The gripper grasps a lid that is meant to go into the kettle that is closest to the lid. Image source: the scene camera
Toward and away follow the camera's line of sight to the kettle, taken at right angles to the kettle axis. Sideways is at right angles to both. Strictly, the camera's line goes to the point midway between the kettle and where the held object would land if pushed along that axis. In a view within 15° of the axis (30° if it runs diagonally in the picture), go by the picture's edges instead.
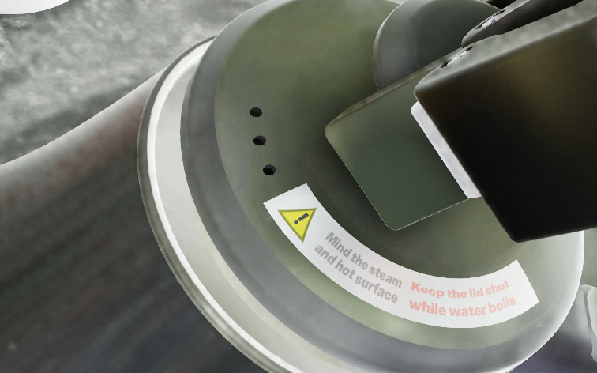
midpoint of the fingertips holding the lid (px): (429, 120)
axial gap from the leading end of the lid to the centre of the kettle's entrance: 4.1 mm

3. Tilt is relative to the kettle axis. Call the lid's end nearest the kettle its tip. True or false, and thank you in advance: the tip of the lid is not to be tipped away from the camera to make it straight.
True

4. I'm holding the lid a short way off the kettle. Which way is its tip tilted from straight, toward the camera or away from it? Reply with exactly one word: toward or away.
away

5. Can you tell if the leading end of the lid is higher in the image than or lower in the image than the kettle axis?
lower

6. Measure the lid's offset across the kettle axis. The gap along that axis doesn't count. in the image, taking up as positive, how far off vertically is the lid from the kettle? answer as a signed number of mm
-3.6 mm
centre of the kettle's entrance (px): (333, 208)
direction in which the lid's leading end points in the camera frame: [-0.42, 0.54, 0.73]
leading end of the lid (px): (356, 213)
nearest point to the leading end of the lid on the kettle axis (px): (345, 197)

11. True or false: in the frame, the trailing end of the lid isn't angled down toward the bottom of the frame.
True

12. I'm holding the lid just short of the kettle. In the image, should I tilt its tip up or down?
Up
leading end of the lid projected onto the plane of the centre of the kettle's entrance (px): (344, 224)
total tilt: 5°
